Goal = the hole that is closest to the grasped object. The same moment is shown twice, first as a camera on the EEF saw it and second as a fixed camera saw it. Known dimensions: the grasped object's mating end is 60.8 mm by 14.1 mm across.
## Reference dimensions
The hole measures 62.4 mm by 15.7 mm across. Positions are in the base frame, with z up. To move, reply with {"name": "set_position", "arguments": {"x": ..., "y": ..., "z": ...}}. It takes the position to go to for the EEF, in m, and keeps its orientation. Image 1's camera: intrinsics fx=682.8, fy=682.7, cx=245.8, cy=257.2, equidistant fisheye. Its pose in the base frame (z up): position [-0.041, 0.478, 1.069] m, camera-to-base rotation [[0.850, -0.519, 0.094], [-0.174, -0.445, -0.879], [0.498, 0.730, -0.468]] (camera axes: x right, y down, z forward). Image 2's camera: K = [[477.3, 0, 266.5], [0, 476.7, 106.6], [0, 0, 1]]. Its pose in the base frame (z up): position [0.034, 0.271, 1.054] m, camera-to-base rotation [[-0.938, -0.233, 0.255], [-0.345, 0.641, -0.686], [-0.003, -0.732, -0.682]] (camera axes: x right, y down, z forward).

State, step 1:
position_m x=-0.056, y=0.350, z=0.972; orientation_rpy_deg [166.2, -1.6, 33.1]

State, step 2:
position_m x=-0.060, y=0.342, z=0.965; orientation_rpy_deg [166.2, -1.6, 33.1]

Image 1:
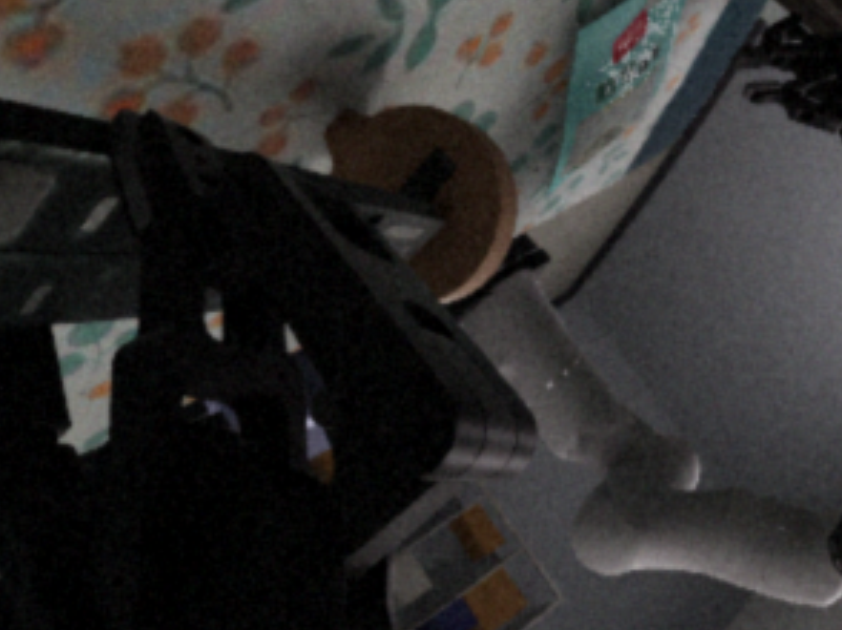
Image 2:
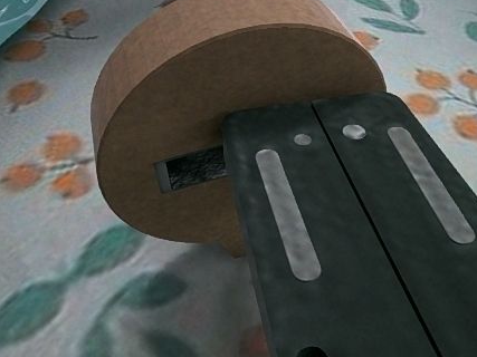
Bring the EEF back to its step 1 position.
{"name": "set_position", "arguments": {"x": -0.056, "y": 0.350, "z": 0.972}}
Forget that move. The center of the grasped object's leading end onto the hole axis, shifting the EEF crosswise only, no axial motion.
{"name": "set_position", "arguments": {"x": -0.046, "y": 0.354, "z": 0.948}}
